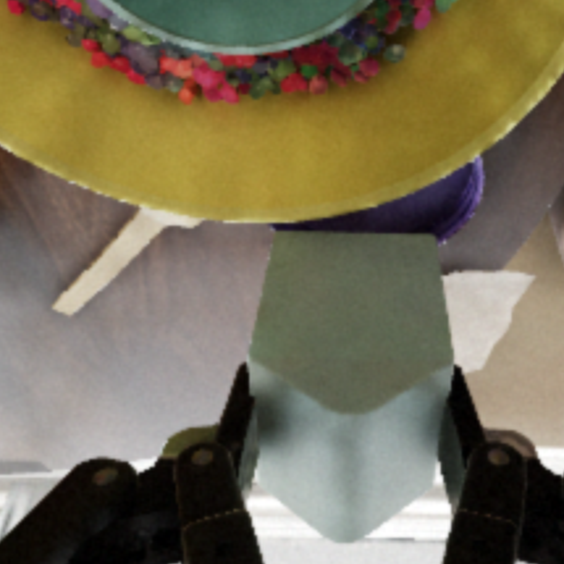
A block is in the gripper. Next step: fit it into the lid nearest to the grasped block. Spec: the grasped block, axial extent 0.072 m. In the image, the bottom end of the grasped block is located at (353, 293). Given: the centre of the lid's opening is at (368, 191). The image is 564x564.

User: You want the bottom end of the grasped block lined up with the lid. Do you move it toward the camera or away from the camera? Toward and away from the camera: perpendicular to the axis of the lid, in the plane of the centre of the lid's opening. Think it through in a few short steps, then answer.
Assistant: Leading end at (353, 293), lid at (368, 191)
Gap along the axis ≈ 57.9 mm
Pushed straight in, it lands at (353, 176)
Its miss has a component of 15.8 px toward the camera
Scale that way ≈ 1.8 px/mm
Offset = 15.8 / 1.8 = 8.8 mm
Answer: away
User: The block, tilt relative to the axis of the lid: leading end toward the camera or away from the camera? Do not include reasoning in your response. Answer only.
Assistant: away
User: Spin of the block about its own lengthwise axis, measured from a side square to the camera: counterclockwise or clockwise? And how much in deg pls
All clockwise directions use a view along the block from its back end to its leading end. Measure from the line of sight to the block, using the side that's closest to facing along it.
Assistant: clockwise, 1°
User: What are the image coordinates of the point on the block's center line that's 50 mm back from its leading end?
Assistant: (350, 413)
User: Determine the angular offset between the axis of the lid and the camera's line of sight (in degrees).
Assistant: 44°
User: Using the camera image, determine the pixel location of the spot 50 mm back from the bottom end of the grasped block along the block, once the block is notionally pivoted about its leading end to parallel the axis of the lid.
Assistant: (352, 437)
